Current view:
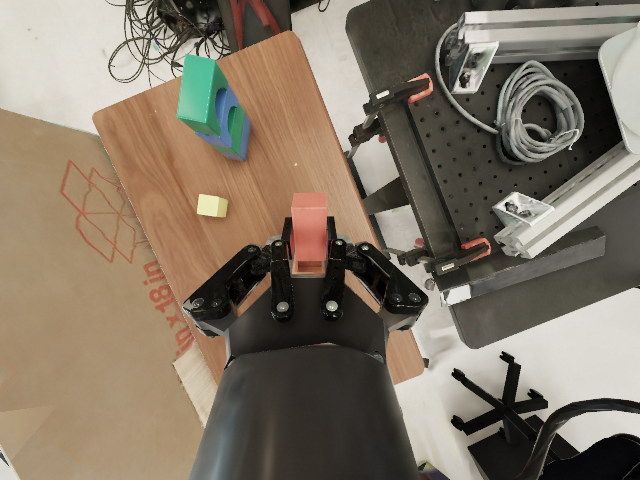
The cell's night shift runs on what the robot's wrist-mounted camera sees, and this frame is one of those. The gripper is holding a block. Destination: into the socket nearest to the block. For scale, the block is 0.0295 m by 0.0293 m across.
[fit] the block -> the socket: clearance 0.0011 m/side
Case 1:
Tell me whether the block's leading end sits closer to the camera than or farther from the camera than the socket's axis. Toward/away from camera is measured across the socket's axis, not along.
Closer
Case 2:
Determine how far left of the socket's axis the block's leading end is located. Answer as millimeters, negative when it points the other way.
-2.7
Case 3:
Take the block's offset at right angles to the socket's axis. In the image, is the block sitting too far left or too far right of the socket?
Right
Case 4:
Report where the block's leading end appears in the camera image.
(310, 251)
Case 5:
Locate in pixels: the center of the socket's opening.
(308, 262)
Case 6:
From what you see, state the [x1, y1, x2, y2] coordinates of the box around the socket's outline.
[294, 252, 322, 272]
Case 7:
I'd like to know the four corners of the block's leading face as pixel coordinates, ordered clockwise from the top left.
(297, 243), (324, 242), (325, 261), (295, 261)
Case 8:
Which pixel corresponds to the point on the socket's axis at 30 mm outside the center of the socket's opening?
(307, 242)
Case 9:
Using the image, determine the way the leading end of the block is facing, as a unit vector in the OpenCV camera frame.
[-0.01, 0.79, 0.62]
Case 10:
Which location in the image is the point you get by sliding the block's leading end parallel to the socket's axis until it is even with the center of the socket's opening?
(311, 268)
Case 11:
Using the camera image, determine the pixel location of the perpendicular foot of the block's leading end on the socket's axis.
(308, 245)
